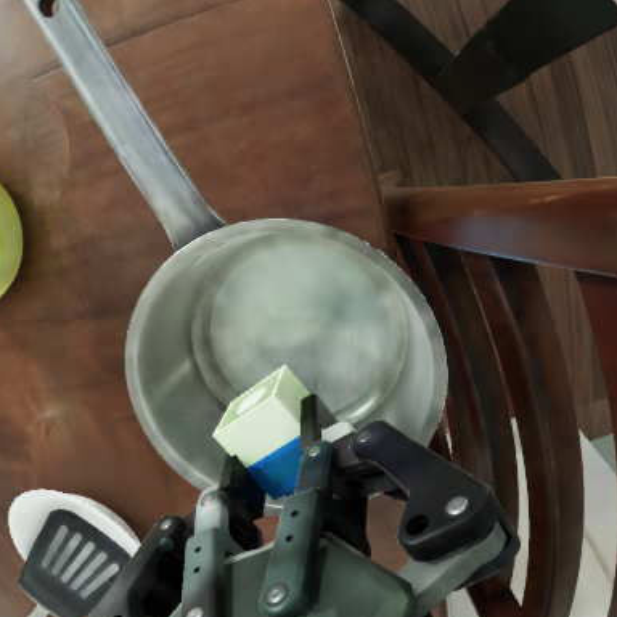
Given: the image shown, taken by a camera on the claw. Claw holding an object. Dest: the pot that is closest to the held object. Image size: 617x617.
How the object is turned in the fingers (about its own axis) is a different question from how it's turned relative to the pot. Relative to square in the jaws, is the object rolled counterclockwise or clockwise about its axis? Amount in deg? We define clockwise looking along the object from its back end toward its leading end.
Counterclockwise, 6°
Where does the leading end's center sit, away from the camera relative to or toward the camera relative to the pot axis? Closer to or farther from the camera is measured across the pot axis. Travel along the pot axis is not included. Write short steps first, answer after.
Leading end at (285, 415), pot at (278, 386)
Gap along the axis ≈ 9.7 mm
Pushed straight in, it lands at (288, 405)
Its miss has a component of 14.8 px away from the camera
Scale that way ≈ 1.92 px/mm
Offset = 14.8 / 1.92 = 7.7 mm
So: Away
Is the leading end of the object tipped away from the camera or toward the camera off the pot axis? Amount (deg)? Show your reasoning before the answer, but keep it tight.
If it were straight, the object would be seen about 28° from end-on
It's seen about 28° from end-on
Its back end leans 28 - 28 = 0°
So: 0°
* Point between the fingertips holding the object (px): (285, 428)
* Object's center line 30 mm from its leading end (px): (274, 449)
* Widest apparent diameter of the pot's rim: 312 px
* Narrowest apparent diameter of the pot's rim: 282 px
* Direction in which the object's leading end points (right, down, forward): [0.16, -0.10, 0.98]
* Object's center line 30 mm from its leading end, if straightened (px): (273, 449)
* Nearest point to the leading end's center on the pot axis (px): (274, 395)
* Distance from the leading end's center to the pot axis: 10.5 mm
